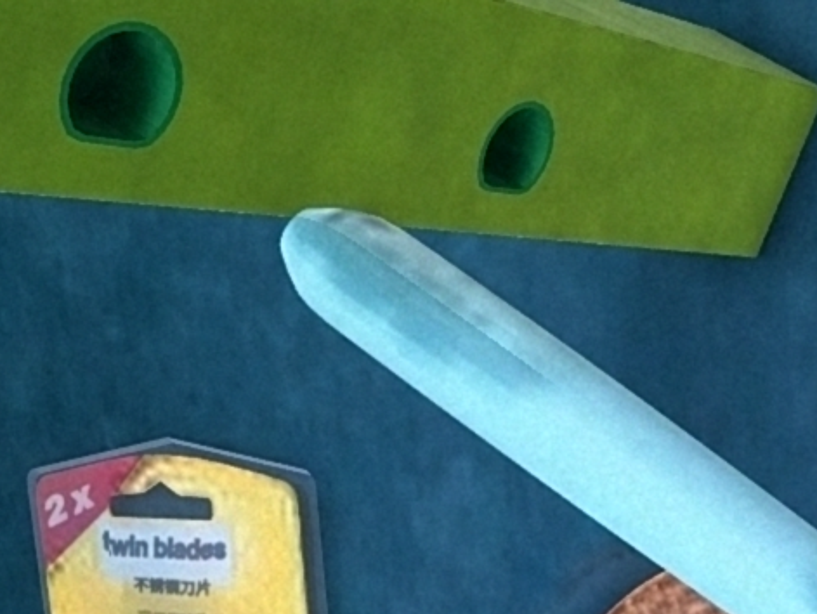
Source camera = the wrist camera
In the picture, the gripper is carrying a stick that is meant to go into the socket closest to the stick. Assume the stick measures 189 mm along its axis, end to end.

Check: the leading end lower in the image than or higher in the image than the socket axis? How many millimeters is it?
lower, 2.8 mm
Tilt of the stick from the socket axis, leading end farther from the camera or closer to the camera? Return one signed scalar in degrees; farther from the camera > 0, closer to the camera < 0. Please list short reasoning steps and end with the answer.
Leading end at [301, 232]
50 mm back along its center line: [630, 471]
If it were straight, that would be at [618, 435]
The difference has a component of 35.8 px farther from the camera
At about 4.24 px/mm, that's 35.8 / 4.24 = 8.4 mm
Its rear end leans asin(8.4 / 50) = 10° that way, so its leading end points closer to the camera
=> -10
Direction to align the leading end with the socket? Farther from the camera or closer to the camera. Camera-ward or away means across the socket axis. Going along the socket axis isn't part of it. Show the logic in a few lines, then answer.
Leading end at [301, 232], socket at [123, 92]
Gap along the axis ≈ 29.7 mm
Pushed straight in, it lands at [133, 125]
Its miss has a component of 26.0 px farther from the camera
Scale that way ≈ 6.6 px/mm
Offset = 26.0 / 6.6 = 3.9 mm
=> closer
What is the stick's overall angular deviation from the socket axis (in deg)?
10°
